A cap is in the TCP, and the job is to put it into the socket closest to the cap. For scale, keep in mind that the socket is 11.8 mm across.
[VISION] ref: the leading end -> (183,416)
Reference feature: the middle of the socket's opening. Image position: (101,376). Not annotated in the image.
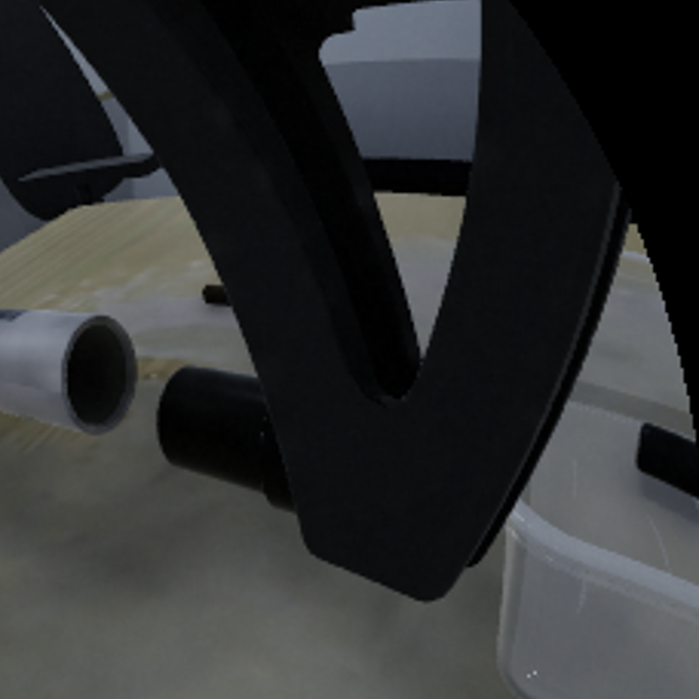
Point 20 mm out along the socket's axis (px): (248,407)
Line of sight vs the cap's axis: 56.1 degrees
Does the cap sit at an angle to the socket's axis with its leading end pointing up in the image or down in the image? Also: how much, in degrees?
Down, 1.6 degrees
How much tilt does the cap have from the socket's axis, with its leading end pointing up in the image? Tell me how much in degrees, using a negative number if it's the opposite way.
-1.6
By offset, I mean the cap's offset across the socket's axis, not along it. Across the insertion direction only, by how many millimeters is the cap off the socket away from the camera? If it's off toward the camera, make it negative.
+5.8 mm
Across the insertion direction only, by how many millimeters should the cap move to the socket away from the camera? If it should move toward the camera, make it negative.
-5.8 mm
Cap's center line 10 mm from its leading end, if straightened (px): (256,436)
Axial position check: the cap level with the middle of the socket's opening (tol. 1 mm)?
No
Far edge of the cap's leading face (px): (209,422)
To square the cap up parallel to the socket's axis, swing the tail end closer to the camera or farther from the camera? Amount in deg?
Farther, 0.6 degrees
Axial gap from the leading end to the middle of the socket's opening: 8.5 mm
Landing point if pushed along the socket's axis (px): (128,403)
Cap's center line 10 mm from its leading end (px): (256,433)
